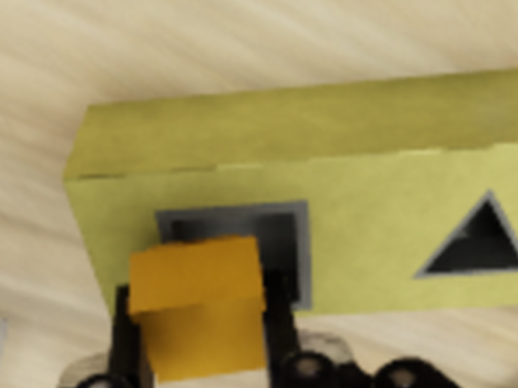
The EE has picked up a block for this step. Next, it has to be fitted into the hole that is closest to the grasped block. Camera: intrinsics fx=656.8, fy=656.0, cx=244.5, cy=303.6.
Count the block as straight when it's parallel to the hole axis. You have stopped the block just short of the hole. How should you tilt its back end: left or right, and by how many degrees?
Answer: Left, 6.5°

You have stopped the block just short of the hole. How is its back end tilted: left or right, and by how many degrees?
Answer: Right, 6.5°

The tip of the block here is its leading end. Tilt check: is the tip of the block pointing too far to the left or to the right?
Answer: left

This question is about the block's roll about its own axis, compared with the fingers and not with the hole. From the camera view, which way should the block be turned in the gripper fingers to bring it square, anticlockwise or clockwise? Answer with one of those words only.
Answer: clockwise

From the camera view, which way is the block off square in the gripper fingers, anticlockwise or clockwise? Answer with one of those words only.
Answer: anticlockwise

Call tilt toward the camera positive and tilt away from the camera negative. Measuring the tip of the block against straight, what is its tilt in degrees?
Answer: +5.8°

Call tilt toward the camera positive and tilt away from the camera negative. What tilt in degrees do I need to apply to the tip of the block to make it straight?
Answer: -5.8°

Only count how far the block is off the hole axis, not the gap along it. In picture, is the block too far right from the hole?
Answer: No

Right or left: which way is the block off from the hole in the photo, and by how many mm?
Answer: Left, 10.0 mm

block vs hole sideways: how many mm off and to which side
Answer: 10.0 mm, left
